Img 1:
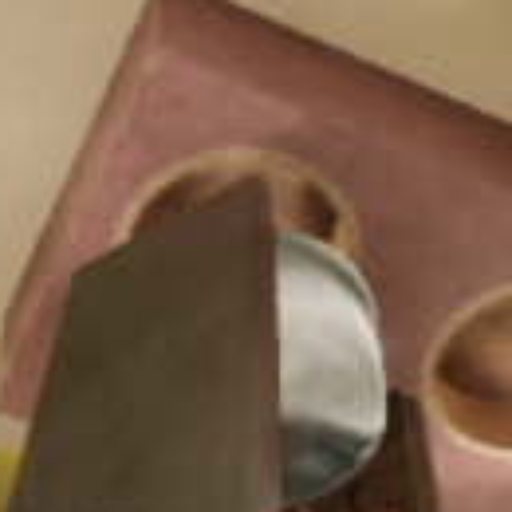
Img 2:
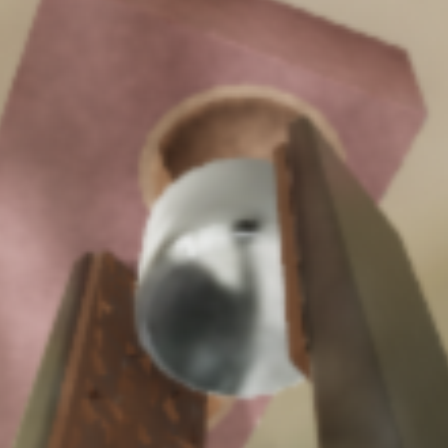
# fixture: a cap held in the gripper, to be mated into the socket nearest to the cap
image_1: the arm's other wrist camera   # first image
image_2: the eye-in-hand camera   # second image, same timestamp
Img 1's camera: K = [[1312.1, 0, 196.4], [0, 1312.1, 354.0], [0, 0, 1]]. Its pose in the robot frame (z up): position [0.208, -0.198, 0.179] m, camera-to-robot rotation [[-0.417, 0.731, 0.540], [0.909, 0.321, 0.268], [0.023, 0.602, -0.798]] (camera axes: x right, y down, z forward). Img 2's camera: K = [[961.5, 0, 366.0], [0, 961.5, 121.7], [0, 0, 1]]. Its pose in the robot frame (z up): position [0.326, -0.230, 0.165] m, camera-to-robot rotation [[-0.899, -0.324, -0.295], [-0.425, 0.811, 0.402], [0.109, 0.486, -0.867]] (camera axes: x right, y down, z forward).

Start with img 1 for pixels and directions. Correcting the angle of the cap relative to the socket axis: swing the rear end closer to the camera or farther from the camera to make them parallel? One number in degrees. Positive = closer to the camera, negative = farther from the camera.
-1

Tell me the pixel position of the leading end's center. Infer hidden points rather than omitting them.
[259, 326]

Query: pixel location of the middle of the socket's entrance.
[236, 258]

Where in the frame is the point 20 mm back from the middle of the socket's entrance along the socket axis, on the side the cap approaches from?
[244, 344]

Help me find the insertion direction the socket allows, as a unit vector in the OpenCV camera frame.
[-0.02, -0.60, 0.80]

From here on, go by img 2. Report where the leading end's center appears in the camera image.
[242, 242]

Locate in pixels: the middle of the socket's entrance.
[244, 176]

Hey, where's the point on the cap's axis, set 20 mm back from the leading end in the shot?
[244, 321]

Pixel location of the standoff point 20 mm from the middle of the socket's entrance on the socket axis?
[244, 247]

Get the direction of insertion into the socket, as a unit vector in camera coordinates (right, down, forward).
[-0.11, -0.49, 0.87]

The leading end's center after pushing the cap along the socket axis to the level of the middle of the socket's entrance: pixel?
[243, 187]

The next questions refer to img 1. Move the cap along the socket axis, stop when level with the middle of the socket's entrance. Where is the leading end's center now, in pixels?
[252, 260]
